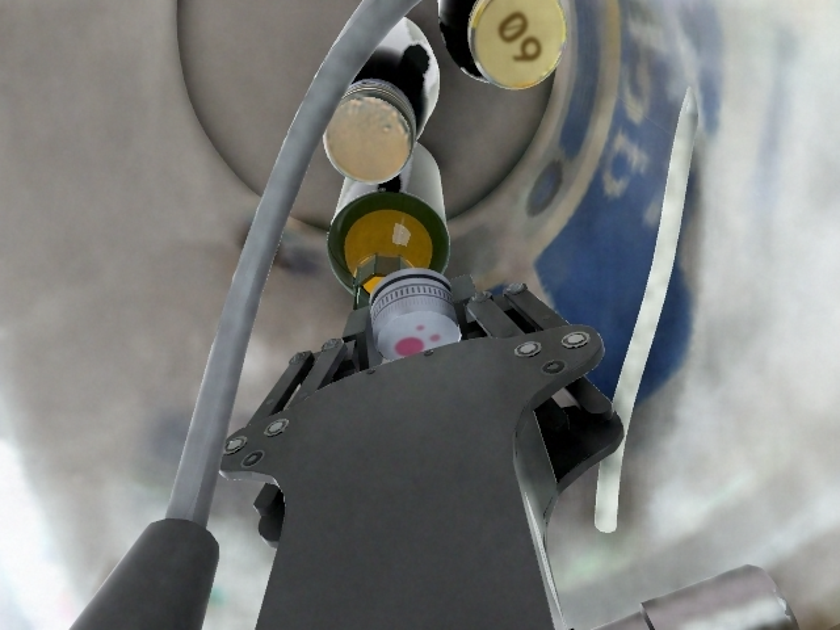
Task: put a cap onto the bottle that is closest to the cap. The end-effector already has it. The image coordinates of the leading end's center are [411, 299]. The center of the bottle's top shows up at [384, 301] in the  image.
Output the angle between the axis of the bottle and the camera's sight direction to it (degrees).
33.5
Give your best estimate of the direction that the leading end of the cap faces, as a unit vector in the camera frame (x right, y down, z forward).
[-0.13, -0.72, 0.68]
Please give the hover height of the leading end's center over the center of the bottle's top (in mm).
4.0
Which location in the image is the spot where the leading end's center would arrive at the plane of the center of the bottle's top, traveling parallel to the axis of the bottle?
[411, 293]
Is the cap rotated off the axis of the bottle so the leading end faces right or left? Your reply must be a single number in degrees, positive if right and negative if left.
-8.0
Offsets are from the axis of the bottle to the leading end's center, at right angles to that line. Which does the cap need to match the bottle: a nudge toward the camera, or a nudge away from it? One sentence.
It needs a nudge away from the camera.
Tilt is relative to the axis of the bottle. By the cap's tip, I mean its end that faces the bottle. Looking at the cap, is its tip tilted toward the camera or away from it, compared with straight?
toward
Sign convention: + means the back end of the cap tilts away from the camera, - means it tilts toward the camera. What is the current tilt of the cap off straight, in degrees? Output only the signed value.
+11.4
